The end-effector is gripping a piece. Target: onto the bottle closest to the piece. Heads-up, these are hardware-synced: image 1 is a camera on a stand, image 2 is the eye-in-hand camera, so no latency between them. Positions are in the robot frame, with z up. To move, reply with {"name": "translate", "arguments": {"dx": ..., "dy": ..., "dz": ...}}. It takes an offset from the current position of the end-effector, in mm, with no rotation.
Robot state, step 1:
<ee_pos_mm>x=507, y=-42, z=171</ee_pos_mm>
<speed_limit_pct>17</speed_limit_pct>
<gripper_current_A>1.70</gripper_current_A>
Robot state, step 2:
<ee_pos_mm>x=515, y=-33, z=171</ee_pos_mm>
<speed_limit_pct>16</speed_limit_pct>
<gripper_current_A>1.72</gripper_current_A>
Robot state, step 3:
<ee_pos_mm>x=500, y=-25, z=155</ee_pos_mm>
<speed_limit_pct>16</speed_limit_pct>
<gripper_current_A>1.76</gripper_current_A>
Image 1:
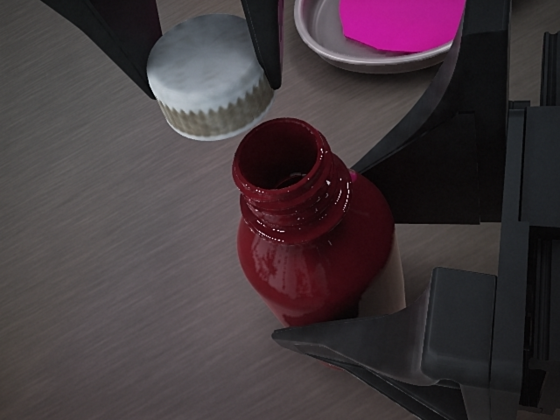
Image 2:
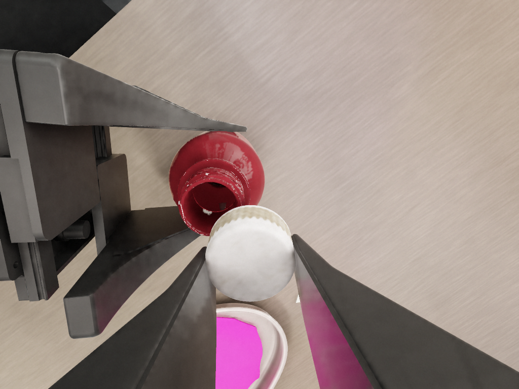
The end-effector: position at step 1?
x=507, y=-42, z=171
